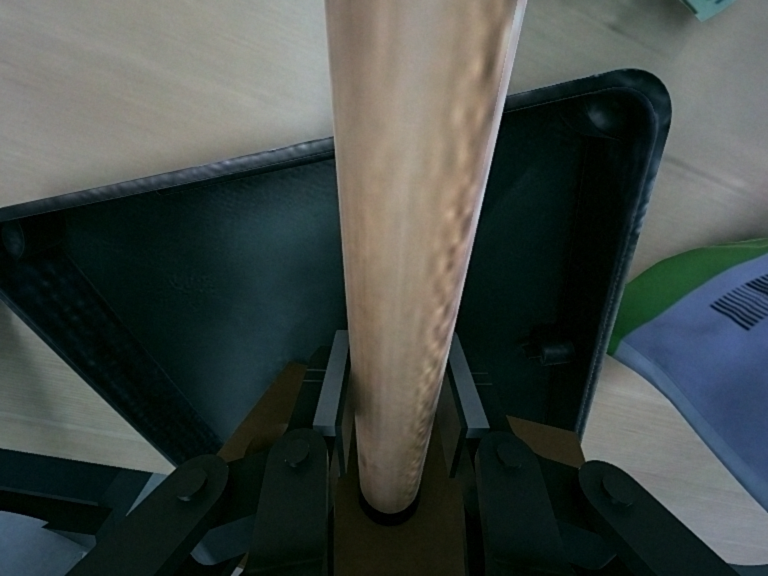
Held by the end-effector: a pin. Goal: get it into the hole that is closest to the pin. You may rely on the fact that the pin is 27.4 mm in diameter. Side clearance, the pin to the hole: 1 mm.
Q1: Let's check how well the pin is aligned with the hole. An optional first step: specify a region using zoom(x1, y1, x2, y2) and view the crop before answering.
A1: zoom(220, 296, 500, 576)
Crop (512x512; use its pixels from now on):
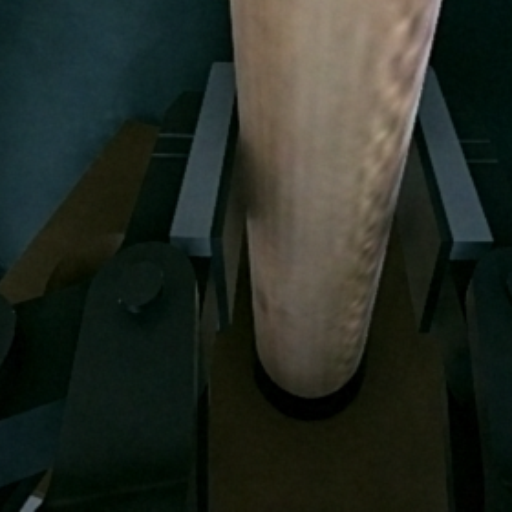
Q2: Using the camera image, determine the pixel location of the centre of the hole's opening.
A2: (308, 349)
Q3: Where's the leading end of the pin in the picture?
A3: (309, 334)
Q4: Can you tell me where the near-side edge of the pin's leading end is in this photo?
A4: (304, 399)
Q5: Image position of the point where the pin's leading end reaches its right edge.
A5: (363, 341)
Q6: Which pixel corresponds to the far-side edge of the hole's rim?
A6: (313, 291)
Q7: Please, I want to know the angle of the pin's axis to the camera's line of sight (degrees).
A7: 20.5°
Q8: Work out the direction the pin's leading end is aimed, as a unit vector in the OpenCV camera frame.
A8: [-0.02, 0.81, 0.59]
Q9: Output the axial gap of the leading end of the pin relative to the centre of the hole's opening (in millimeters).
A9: 1 mm
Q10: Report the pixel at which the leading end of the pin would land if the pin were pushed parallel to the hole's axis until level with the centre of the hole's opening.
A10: (309, 337)
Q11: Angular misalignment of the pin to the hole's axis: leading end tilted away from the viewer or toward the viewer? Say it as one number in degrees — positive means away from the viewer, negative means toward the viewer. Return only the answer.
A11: 5.3
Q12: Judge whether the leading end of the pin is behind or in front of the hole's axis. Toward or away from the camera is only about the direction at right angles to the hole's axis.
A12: Behind
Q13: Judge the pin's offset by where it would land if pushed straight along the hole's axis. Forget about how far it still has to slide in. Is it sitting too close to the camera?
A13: No
